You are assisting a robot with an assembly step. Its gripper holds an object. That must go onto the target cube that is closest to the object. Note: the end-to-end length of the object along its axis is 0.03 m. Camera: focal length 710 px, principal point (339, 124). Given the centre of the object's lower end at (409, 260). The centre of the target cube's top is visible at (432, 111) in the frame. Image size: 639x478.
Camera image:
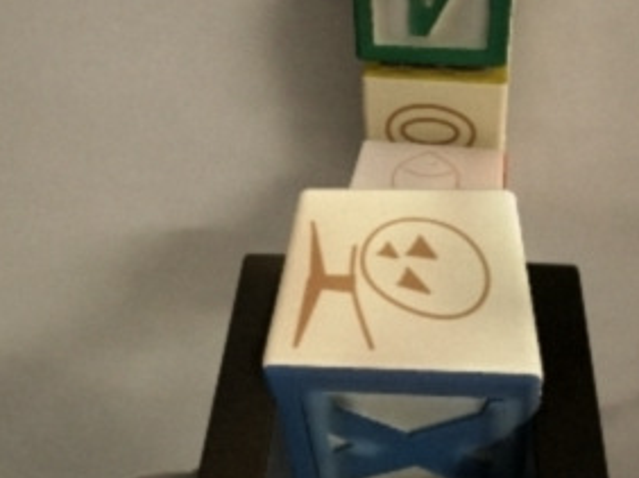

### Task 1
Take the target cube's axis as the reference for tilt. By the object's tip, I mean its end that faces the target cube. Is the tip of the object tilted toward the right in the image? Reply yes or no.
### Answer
no
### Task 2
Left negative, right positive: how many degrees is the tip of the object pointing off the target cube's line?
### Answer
-6°
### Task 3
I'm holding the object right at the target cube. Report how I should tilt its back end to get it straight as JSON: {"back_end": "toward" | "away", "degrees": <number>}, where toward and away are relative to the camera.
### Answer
{"back_end": "away", "degrees": 2}
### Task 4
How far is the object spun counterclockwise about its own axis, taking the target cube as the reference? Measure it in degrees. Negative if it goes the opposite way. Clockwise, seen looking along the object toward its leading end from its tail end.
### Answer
1
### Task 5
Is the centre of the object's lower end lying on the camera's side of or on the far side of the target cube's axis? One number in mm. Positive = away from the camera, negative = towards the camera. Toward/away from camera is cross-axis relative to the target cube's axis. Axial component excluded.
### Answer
-4.8
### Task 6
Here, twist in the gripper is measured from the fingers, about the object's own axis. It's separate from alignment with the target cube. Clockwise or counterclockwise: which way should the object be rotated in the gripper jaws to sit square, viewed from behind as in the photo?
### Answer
Clockwise
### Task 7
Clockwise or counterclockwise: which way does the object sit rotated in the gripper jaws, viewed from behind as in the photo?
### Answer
Counterclockwise
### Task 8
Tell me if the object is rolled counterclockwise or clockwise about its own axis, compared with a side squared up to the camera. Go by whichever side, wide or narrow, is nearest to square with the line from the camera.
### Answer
counterclockwise
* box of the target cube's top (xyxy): [359, 74, 508, 146]
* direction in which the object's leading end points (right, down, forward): [0.11, -0.57, 0.81]
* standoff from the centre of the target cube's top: 46.6 mm
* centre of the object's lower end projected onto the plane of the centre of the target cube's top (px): (440, 92)
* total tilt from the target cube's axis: 6°
